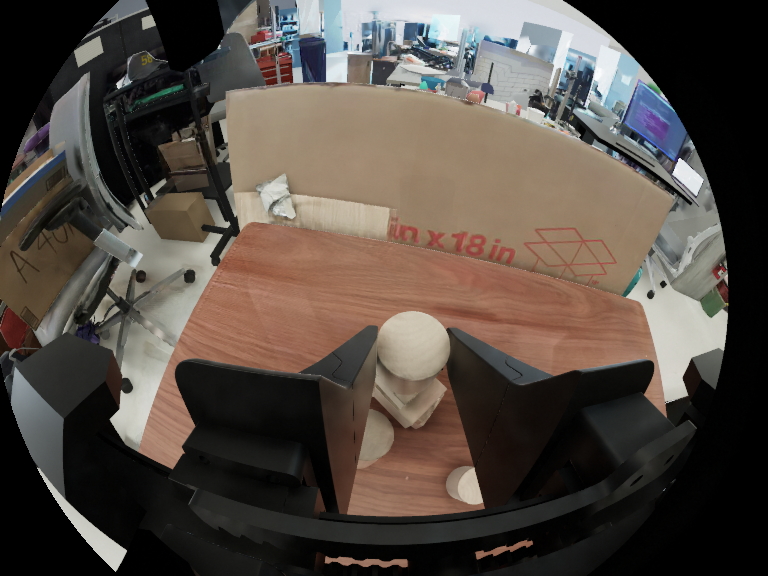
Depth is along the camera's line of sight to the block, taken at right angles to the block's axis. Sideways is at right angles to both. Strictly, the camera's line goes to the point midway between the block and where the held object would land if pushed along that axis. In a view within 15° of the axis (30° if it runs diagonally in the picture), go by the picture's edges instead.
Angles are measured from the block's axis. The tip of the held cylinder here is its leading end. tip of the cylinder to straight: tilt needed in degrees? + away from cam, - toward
-2°

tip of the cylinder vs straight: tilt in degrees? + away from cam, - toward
+2°

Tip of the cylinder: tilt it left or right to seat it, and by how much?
Left by 2°

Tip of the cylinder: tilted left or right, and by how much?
Right by 2°

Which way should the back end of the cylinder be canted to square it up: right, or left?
It should be canted right.

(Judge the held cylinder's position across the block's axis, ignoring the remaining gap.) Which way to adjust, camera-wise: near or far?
Far.

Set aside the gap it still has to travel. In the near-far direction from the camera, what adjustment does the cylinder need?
Move it farther from the camera.
